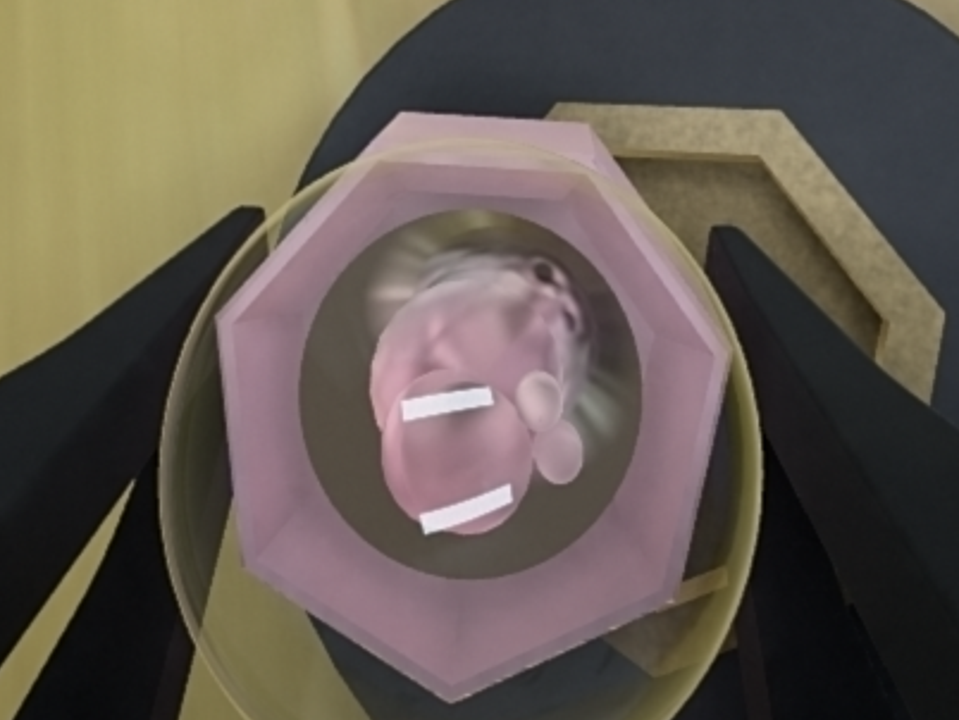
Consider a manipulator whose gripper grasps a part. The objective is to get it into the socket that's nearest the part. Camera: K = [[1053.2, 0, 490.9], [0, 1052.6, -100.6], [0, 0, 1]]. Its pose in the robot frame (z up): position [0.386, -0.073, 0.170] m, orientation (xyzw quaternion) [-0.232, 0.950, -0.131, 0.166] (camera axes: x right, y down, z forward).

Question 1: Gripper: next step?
Tilt the part's back end 14° left and 7° up in the image, pivoting on its leading end. Move the part 1.89 cm right and 0.38 cm down in the image. Then guide it straight in.

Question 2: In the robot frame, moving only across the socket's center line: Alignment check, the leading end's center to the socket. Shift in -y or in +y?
-y

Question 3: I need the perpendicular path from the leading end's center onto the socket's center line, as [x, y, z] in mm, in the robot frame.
[-18.3, -6.2, 0.0]

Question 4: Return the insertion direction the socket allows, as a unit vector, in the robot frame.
[0.00, 0.00, -1.00]
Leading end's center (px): [482, 322]
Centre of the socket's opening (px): [661, 355]
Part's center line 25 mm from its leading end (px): [475, 370]
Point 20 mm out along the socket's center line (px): [639, 368]
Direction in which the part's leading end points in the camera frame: [0.02, 0.22, 0.98]
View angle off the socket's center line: 7°
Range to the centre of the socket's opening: 13.7 cm

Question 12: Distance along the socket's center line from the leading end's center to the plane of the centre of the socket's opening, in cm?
Can't tell exactly when looking along the axis: probably 0.00 to 1.30 cm. A side view would help.
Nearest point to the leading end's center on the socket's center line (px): [650, 361]
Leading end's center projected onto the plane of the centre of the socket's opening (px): [505, 319]
